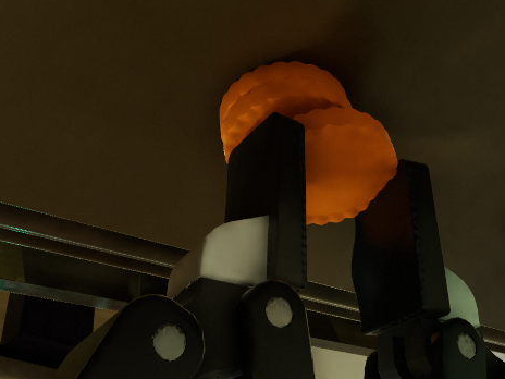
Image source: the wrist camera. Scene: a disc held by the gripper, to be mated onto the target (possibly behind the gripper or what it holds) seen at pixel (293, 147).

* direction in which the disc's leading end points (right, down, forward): [-0.22, -0.68, 0.70]
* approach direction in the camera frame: [-0.19, -0.71, 0.67]
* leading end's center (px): (324, 159)
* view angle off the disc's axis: 46 deg
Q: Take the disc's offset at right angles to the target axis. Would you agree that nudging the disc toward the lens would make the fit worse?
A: No
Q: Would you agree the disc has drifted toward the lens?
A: No
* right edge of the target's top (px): (360, 133)
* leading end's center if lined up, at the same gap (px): (295, 159)
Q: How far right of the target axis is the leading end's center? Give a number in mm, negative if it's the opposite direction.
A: 6.6
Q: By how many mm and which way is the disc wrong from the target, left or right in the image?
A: 6.6 mm right
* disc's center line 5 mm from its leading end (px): (328, 174)
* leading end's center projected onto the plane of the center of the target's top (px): (321, 147)
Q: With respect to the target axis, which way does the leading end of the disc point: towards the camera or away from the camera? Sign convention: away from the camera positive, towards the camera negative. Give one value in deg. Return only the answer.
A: 2
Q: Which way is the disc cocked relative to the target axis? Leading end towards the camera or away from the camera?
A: away
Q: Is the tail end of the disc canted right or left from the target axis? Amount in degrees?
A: 2 deg right
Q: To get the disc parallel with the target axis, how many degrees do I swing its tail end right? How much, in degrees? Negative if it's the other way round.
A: -2
